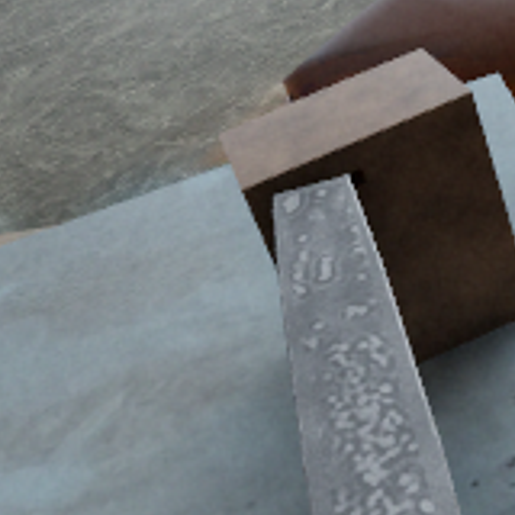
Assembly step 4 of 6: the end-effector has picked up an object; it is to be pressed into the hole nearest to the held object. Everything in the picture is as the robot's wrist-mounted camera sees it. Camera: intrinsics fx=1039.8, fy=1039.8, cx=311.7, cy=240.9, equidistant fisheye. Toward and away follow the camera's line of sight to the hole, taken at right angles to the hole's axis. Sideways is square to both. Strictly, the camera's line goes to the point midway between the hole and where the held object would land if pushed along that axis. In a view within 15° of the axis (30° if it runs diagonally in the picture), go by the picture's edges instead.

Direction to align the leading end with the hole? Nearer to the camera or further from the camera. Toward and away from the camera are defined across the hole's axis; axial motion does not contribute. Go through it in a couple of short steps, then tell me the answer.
Leading end at [310, 189], hole at [323, 193]
Gap along the axis ≈ 3.4 mm
Pushed straight in, it lands at [307, 184]
Its miss has a component of 15.4 px nearer to the camera
Scale that way ≈ 3.62 px/mm
Offset = 15.4 / 3.62 = 4.3 mm
Answer: Further

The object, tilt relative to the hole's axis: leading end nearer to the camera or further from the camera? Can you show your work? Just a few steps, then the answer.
Leading end at [310, 189]
50 mm back along its center line: [347, 347]
If it were straight, that would be at [366, 287]
The difference has a component of 49.0 px further from the camera
At about 4.04 px/mm, that's 49.0 / 4.04 = 12.1 mm
Its back end leans asin(12.1 / 50) = 14° that way, so its leading end points nearer to the camera
Answer: Nearer

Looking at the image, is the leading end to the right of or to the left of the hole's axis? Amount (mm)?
Left, 2.2 mm

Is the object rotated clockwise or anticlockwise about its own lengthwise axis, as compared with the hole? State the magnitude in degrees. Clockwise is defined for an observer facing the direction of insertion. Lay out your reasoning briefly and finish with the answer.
Across its leading end, its midline runs from [271, 200] to [350, 178]
Matched to the hole, that would run from [272, 202] to [349, 176]
So it's rolled about 4° clockwise
Answer: Clockwise, 4°

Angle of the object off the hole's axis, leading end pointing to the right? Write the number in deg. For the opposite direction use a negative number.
+11

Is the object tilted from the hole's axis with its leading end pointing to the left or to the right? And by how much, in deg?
Right, 11°

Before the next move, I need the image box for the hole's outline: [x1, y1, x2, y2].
[278, 167, 367, 218]

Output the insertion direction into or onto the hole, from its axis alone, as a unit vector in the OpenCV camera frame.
[-0.22, -0.44, 0.87]
